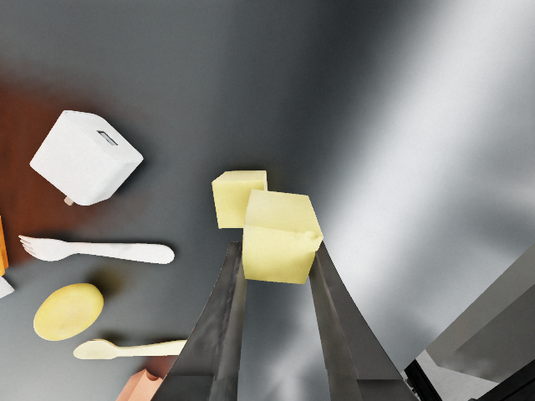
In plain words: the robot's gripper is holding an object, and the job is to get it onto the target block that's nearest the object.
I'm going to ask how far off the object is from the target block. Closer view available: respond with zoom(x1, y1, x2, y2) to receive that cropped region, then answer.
zoom(140, 120, 380, 360)
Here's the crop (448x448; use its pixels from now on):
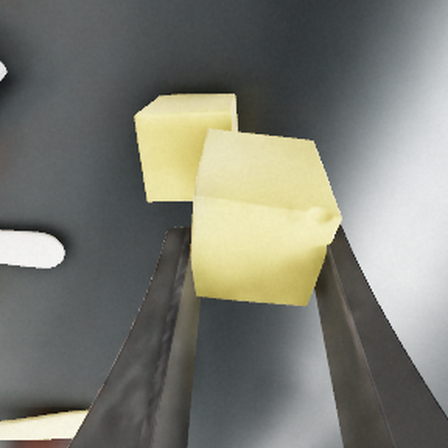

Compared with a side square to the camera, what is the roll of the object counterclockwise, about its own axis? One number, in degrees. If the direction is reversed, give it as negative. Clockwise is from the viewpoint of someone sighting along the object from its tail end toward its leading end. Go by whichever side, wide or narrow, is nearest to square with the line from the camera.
-10

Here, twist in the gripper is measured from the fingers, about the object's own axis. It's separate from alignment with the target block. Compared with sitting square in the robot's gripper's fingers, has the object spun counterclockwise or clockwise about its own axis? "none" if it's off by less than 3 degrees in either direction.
Clockwise

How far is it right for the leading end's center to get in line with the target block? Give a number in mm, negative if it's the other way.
-24.4

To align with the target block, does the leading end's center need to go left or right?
Left

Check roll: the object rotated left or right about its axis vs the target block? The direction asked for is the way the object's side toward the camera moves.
Right

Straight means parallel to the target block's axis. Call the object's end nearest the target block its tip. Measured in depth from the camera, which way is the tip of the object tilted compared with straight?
Toward the camera

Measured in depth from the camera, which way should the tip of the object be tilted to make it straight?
Away from the camera

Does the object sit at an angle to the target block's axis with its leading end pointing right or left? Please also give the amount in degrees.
Left, 4 degrees

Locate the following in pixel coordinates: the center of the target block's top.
[186, 159]

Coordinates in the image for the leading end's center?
[254, 178]

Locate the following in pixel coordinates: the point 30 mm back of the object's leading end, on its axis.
[256, 247]

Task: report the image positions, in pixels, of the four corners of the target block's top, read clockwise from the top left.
[133, 113], [232, 111], [235, 202], [145, 202]

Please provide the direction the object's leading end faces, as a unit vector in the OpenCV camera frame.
[0.02, -0.52, 0.86]

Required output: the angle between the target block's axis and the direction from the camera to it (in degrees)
24 degrees

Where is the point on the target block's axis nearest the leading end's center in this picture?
[182, 167]

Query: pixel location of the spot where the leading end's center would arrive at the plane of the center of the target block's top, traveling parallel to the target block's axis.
[253, 169]
